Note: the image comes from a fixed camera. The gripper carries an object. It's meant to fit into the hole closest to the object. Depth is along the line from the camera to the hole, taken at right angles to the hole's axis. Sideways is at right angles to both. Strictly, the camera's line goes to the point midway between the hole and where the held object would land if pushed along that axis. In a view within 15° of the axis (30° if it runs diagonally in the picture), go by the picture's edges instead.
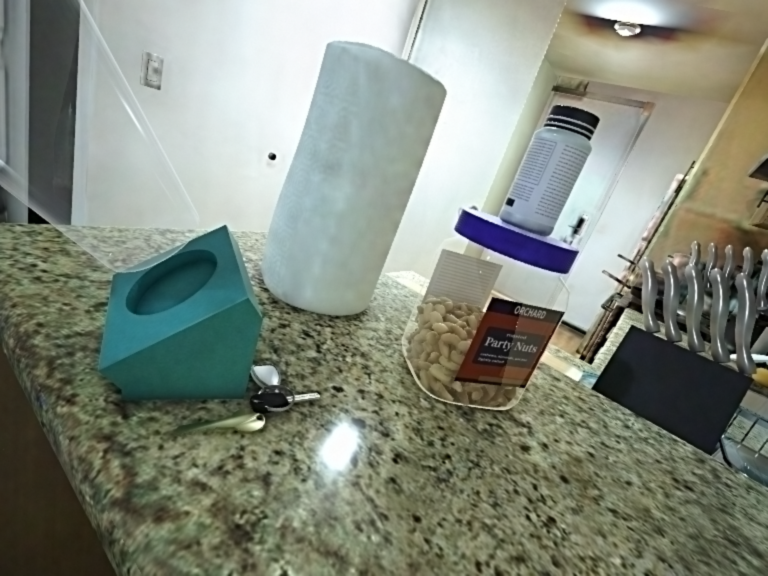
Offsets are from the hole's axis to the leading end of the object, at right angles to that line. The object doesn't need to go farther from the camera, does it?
No, it doesn't.
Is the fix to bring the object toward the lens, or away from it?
Toward the lens, 4.1 mm.
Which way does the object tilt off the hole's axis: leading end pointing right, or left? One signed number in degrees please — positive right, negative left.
1
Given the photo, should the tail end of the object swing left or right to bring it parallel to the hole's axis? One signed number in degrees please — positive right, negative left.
1
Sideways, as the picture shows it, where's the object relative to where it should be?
Too far right
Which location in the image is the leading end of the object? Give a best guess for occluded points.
[157, 243]
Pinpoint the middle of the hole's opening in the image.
[172, 279]
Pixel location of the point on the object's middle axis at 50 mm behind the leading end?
[105, 181]
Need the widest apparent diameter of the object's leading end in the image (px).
96 px
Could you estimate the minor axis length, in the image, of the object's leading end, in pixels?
36 px
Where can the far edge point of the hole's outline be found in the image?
[159, 263]
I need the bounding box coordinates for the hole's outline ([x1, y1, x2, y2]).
[125, 249, 217, 315]
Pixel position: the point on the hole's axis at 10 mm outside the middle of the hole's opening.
[164, 269]
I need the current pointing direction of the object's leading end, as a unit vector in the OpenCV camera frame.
[0.25, 0.70, 0.67]
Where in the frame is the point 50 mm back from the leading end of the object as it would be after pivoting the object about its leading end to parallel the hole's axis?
[107, 180]
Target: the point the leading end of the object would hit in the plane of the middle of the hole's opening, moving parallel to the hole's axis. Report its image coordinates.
[180, 271]
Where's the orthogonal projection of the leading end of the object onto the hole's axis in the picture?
[148, 251]
